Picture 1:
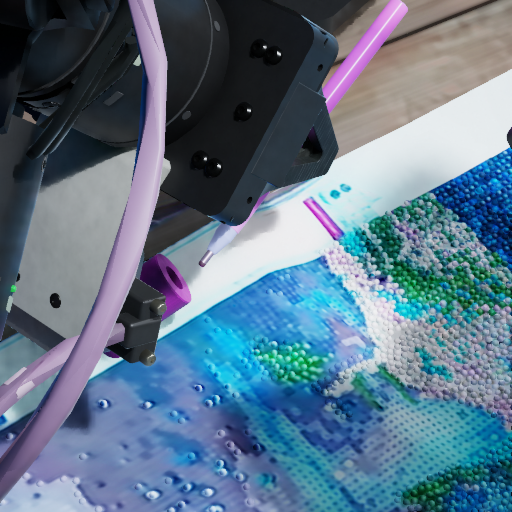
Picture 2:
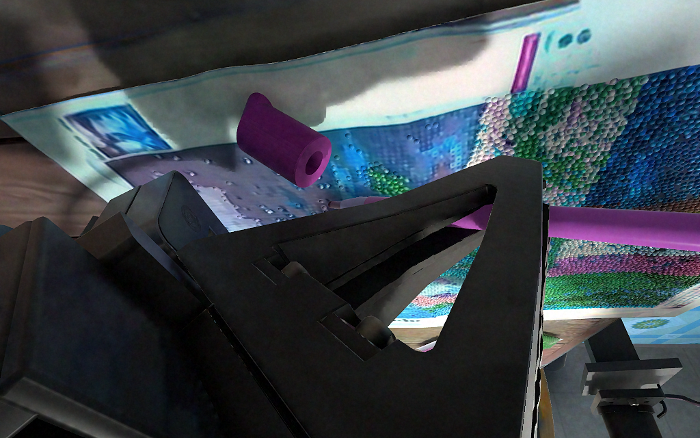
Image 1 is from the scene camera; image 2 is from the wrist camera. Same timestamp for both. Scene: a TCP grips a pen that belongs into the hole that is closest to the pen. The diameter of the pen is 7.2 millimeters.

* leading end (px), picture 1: [200, 265]
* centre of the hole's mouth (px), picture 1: [174, 277]
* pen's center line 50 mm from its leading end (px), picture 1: [287, 151]
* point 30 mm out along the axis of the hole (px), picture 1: [244, 230]
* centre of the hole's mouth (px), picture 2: [314, 163]
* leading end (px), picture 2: [329, 204]
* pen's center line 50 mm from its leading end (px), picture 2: [476, 215]
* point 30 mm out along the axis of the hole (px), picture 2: [384, 205]
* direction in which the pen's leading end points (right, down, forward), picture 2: [-0.80, -0.08, 0.59]
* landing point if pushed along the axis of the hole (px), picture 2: [302, 186]
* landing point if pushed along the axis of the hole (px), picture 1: [171, 285]
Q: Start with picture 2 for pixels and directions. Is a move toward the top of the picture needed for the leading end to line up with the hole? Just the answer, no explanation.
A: yes
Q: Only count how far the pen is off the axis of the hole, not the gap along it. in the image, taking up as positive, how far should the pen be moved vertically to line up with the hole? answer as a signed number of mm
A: +9.4 mm
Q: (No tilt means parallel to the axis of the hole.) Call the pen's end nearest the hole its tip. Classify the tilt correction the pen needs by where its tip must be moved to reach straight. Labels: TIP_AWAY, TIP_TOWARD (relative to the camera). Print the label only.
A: TIP_TOWARD
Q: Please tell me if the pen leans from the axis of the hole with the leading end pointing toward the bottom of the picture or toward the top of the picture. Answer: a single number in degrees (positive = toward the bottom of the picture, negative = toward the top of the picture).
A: +22.2
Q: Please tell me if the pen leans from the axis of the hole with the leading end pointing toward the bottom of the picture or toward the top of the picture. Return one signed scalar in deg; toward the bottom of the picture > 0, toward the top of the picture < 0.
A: +22.2
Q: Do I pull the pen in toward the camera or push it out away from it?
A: Pull it in toward the camera, 1.9 mm.
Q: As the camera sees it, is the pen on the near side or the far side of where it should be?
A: the far side
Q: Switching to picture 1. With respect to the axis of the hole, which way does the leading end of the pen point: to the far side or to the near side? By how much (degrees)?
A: near side, 24.1°
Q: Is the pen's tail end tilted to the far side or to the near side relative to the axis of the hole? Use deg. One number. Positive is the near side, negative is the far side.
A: -24.1
